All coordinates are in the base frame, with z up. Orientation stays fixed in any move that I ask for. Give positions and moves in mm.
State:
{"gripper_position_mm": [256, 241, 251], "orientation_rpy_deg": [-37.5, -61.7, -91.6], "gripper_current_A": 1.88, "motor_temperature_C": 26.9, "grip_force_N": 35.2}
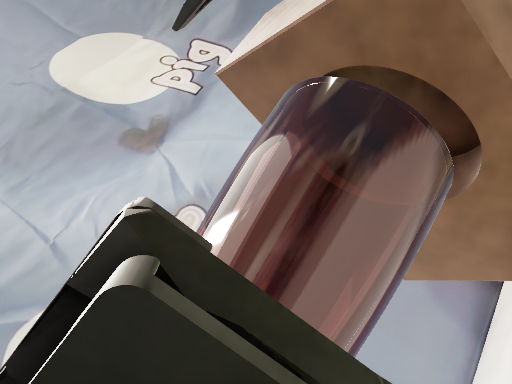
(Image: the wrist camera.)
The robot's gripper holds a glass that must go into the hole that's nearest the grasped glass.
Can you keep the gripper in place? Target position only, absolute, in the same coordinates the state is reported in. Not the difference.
[256, 241, 251]
